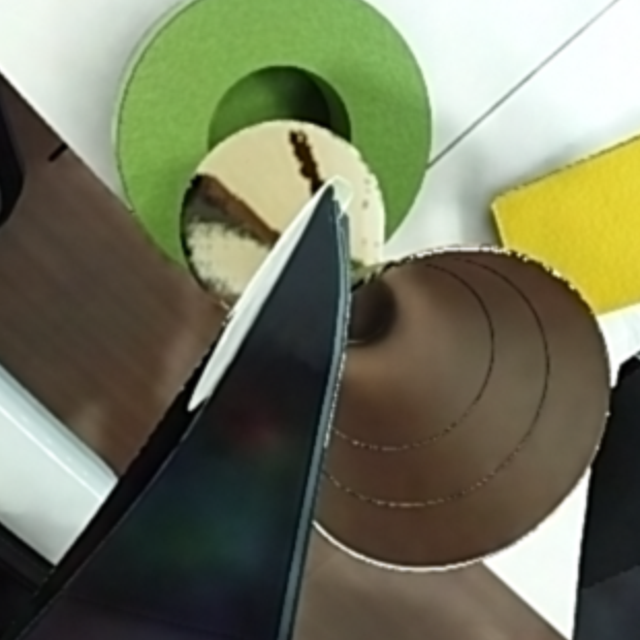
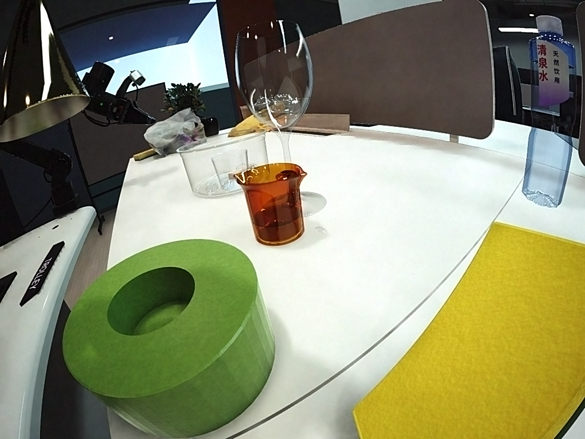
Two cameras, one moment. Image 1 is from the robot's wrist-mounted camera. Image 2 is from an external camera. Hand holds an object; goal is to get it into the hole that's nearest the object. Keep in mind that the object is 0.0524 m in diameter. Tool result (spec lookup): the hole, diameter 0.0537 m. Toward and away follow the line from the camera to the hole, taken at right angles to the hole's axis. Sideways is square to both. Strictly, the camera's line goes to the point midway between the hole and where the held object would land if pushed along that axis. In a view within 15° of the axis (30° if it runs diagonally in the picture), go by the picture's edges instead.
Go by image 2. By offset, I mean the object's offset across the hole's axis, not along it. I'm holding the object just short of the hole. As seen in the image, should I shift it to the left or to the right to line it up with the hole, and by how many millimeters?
To the right, 17 mm
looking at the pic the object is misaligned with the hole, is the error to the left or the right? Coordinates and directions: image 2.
to the left
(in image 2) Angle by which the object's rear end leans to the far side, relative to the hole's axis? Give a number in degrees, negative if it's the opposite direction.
+4
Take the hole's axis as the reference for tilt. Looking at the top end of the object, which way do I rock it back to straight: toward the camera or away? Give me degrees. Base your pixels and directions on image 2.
Toward the camera, 4°
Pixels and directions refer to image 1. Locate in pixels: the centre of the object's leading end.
(283, 224)
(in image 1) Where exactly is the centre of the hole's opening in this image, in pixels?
(280, 139)
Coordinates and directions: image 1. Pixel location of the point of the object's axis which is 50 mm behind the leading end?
(325, 272)
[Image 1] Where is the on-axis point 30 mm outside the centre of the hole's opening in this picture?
(300, 152)
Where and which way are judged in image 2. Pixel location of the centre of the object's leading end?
(41, 119)
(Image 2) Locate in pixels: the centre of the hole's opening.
(149, 297)
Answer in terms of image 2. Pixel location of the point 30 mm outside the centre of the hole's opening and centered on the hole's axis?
(124, 249)
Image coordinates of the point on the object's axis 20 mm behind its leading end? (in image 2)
(34, 80)
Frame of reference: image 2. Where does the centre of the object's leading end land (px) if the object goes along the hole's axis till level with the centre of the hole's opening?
(116, 300)
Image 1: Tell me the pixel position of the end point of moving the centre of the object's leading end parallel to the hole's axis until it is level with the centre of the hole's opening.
(220, 158)
